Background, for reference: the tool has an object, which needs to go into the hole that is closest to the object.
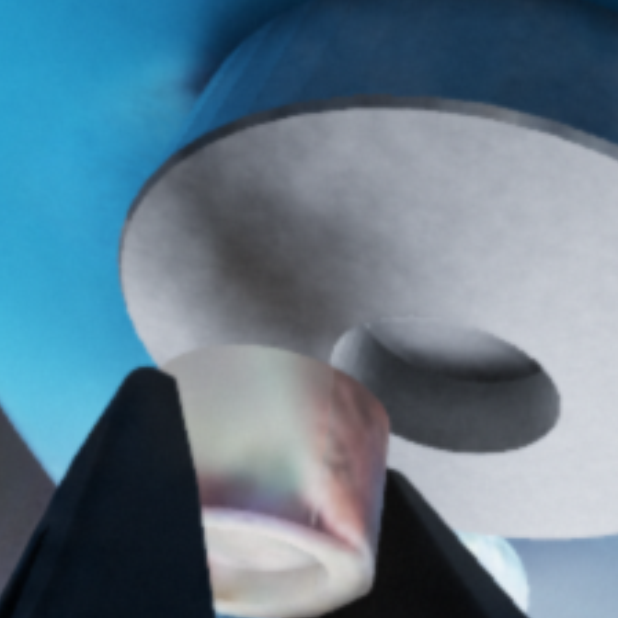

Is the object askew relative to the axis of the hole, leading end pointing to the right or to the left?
left
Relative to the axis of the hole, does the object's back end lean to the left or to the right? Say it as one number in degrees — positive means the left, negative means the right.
-10
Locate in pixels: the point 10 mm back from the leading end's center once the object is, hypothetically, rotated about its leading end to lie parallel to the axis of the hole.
(228, 516)
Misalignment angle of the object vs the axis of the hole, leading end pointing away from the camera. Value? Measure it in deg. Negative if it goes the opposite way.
4
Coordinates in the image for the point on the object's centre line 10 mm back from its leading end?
(249, 519)
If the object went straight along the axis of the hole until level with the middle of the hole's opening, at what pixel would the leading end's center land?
(297, 345)
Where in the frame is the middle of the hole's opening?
(441, 392)
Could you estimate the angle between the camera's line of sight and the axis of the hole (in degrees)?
58
